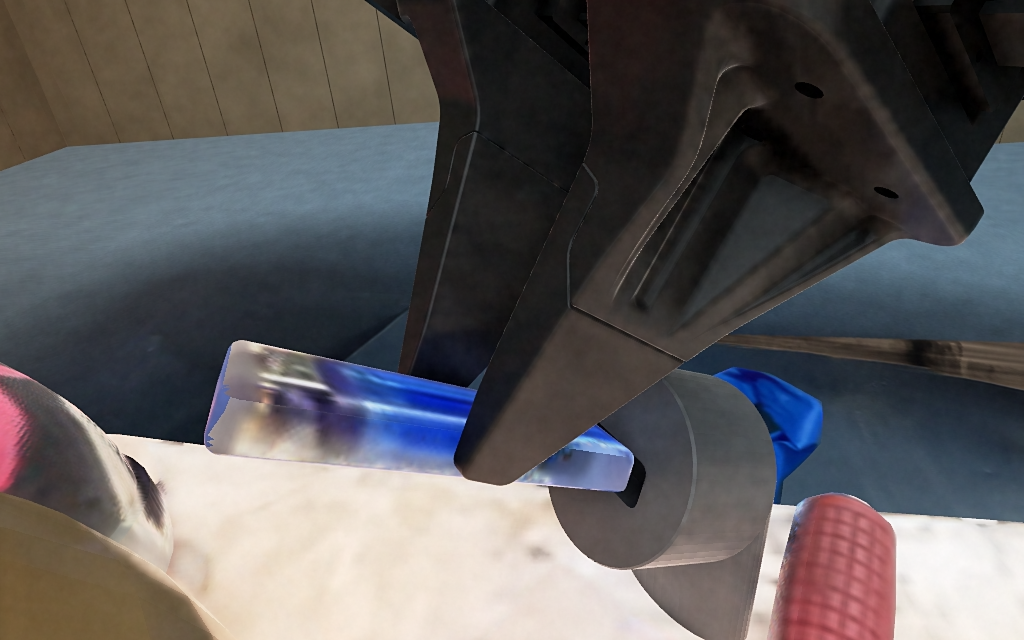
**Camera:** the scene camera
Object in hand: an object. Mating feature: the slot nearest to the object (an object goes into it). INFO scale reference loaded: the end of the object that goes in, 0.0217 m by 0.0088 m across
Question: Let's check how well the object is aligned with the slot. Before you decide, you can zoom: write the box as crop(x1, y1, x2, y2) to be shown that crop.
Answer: crop(300, 90, 850, 640)
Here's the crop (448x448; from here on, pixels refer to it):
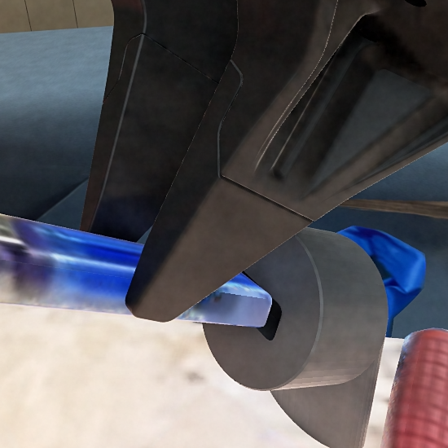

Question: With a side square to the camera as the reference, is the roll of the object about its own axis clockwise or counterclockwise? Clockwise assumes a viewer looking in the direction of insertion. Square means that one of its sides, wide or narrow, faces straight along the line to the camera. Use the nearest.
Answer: clockwise

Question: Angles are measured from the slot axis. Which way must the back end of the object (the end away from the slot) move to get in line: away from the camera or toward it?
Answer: Away from the camera

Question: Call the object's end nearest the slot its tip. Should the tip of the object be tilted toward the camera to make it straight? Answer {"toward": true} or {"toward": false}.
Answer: {"toward": true}

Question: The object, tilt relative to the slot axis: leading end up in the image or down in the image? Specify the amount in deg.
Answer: down, 3°

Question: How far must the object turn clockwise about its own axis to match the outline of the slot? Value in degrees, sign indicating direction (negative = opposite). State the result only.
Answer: +4

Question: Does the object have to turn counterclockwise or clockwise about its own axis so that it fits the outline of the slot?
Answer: clockwise
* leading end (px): [246, 293]
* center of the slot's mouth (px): [252, 301]
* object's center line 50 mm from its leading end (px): [87, 268]
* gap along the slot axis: 2 mm
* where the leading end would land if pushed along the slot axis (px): [252, 293]
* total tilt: 5°
